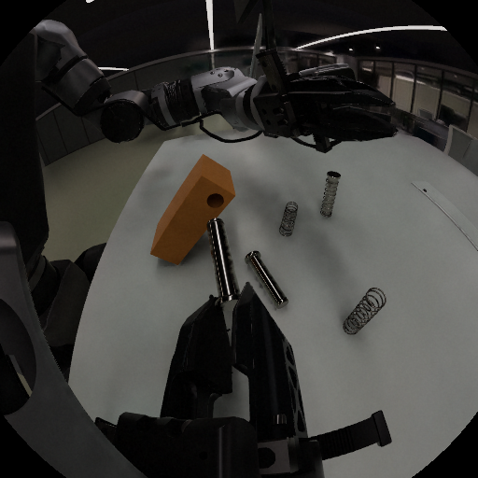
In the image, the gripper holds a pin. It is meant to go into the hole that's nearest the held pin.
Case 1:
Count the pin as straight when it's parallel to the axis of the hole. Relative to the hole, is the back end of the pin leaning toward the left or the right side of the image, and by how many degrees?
Toward the right side, 5 degrees
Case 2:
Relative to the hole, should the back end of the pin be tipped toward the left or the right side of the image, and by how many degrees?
Toward the left side, 5 degrees
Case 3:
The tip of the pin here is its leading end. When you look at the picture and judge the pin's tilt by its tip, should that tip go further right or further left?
The tip should go further right.
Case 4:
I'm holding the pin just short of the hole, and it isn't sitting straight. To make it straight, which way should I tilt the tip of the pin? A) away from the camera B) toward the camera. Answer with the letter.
A
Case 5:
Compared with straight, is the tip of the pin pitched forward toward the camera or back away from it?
The tip is pitched forward toward the camera.
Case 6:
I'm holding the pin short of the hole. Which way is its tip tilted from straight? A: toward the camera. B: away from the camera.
A
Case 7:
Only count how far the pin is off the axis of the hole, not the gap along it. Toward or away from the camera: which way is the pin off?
Toward the camera
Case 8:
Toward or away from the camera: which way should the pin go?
Away from the camera
